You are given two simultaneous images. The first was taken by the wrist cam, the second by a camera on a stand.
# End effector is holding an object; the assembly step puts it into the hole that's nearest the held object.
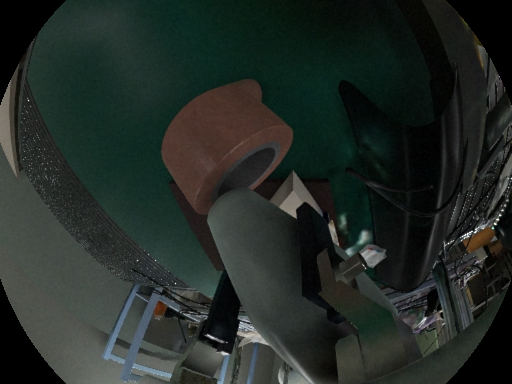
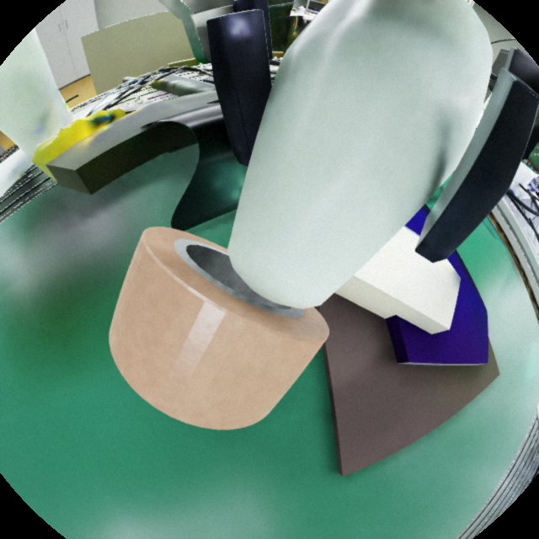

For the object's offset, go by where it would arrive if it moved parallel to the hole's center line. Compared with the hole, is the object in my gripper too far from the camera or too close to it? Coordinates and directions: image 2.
It's too close to the camera.
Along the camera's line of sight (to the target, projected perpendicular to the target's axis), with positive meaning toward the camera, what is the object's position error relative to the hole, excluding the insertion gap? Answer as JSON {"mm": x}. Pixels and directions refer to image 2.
{"mm": 20}
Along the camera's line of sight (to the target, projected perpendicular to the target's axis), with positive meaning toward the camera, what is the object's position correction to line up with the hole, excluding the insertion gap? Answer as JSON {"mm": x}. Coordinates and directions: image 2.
{"mm": -20}
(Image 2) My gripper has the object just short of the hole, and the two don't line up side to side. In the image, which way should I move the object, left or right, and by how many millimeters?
Left, 10 mm
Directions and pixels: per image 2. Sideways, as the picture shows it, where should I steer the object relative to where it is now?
Further left
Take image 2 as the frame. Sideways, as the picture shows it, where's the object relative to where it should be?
Too far right
